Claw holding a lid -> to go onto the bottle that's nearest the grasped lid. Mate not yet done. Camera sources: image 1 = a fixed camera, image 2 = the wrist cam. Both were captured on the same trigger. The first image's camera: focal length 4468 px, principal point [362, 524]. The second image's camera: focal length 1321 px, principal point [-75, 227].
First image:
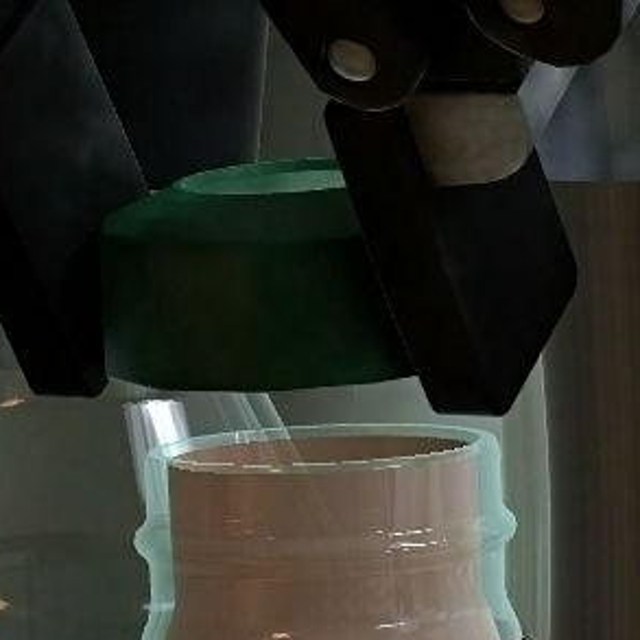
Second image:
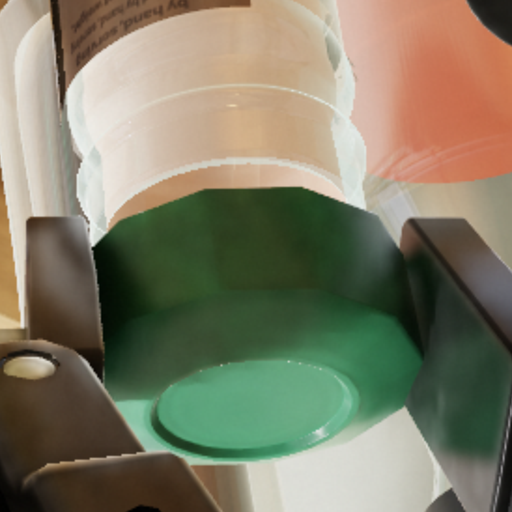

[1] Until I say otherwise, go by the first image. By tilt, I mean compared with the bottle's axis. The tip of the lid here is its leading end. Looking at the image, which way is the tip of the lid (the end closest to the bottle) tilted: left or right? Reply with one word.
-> right

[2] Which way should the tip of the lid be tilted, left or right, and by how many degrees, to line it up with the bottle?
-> Left, 2 degrees

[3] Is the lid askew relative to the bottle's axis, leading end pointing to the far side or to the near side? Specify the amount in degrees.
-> Far side, 4°

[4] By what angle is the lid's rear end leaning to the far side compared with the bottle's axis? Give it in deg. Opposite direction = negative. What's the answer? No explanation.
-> -4

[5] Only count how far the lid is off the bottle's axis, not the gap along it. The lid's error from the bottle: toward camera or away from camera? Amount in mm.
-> Toward camera, 2 mm.

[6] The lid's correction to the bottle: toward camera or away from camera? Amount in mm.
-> Away from camera, 2 mm.
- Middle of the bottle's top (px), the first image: [321, 443]
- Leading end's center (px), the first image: [312, 353]
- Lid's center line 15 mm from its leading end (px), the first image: [300, 200]
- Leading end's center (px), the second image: [232, 288]
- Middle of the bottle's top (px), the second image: [226, 234]
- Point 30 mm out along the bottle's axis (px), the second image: [254, 451]
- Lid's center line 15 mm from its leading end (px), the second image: [247, 393]
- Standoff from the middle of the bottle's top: 0.009 m
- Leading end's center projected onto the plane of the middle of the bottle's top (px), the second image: [224, 226]
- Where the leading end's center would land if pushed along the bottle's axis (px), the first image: [316, 446]
